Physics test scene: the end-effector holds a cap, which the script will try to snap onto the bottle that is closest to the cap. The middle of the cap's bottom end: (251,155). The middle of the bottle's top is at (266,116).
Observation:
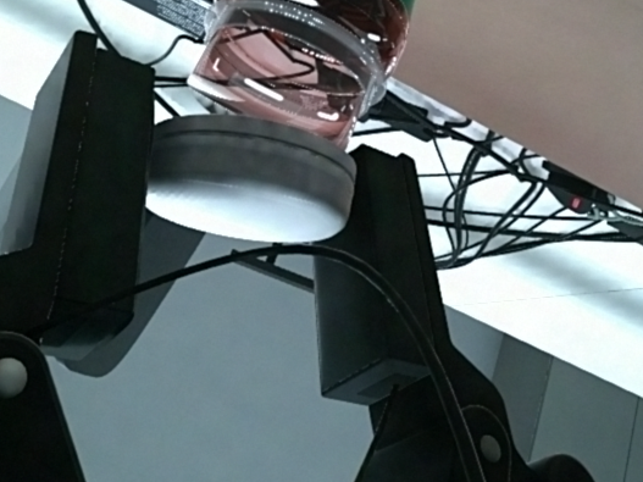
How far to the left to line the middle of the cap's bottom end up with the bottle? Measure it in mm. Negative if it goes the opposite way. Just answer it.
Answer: 0.4
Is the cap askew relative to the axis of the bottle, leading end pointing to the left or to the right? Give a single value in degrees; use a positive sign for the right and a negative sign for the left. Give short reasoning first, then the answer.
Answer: Leading end at (251,155)
10 mm back along its center line: (242,206)
If it were straight, that would be at (229,203)
The difference has a component of 12.8 px to the right
At about 5.43 px/mm, that's 12.8 / 5.43 = 2.4 mm
Its back end leans asin(2.4 / 10) = 14° that way, so its leading end points to the left
Answer: -14
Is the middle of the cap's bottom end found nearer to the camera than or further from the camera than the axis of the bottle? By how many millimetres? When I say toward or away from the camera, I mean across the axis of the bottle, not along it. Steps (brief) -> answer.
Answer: Leading end at (251,155), bottle at (266,116)
Gap along the axis ≈ 11.0 mm
Pushed straight on, it lands at (273,106)
Its miss has a component of 11.6 px nearer to the camera
Scale that way ≈ 1.78 px/mm
Offset = 11.6 / 1.78 = 6.5 mm
Answer: nearer, 6.5 mm
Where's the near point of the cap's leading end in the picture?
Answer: (266,119)
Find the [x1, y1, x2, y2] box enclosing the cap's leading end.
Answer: [146, 113, 356, 189]
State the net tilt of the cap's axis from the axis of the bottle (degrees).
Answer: 14°
